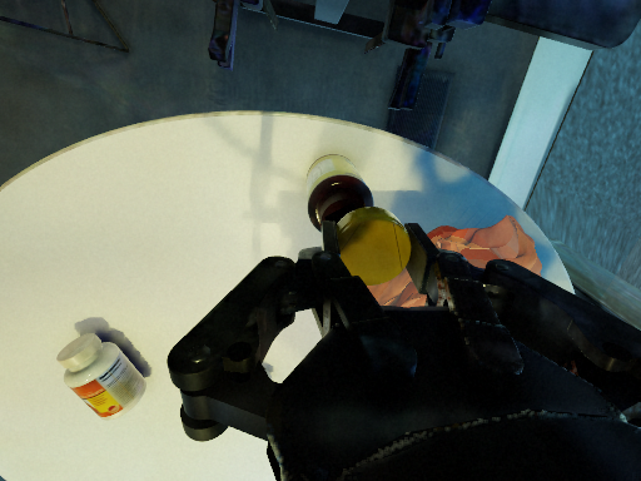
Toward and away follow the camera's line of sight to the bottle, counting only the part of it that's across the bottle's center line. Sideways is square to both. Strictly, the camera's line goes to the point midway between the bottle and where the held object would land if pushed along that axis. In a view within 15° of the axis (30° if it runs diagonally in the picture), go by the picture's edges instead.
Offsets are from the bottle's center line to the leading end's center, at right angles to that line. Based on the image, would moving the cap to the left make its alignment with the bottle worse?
No
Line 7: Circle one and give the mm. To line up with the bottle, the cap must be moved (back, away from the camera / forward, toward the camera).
Back, away from the camera, 2 mm
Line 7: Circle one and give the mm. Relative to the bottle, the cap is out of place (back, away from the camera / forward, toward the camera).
Forward, toward the camera, 2 mm
